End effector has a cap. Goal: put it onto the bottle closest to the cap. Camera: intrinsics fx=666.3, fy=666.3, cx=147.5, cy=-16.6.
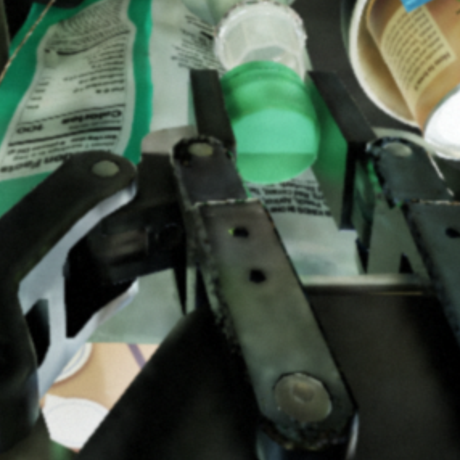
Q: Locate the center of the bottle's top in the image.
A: (268, 73)

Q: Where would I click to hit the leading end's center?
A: (258, 99)

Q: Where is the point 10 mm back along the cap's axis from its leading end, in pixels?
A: (264, 124)

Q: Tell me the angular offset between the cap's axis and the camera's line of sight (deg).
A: 39

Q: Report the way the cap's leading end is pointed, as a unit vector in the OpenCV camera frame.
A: [-0.01, -0.47, 0.88]

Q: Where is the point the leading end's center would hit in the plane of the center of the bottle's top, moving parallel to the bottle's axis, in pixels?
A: (254, 84)

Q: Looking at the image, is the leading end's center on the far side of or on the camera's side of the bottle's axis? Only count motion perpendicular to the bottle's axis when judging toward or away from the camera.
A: far side

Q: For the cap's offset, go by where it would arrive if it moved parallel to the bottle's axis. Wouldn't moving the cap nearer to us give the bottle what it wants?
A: Yes
